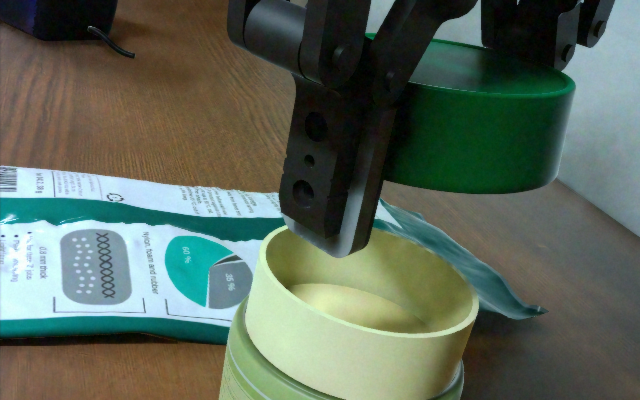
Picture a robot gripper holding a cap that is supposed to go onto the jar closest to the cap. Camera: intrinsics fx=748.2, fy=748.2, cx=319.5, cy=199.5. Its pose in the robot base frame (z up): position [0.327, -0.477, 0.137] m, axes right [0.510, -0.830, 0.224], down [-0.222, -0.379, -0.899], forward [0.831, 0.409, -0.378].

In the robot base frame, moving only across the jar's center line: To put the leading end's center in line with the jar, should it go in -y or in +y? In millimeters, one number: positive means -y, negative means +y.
-1.8
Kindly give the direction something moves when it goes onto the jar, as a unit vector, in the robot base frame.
[0.00, 0.00, -1.00]
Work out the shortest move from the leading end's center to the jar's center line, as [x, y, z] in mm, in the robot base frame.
[-9.2, 1.8, 0.0]
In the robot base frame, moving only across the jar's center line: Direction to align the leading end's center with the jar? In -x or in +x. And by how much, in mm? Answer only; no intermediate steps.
-x, 9.2 mm
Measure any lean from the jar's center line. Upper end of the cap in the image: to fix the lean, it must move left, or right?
right
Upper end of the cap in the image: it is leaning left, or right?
left
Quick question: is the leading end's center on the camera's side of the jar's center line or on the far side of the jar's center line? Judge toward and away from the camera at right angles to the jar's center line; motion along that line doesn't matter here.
Far side
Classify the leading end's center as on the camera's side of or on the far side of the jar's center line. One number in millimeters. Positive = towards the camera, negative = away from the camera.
-8.0
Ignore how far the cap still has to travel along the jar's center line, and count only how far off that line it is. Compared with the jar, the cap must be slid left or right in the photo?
Left
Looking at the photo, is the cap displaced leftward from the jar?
No
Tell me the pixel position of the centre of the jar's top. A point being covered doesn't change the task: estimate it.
(369, 271)
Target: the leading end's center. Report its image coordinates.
(425, 144)
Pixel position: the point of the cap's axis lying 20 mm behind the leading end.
(439, 70)
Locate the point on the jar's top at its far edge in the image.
(383, 229)
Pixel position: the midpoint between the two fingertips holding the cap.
(409, 206)
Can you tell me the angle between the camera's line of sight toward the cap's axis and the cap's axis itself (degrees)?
73 degrees
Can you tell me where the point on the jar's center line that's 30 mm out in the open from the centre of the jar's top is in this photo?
(398, 171)
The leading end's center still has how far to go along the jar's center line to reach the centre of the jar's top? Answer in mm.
36.7 mm
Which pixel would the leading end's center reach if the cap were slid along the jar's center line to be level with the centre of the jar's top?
(390, 264)
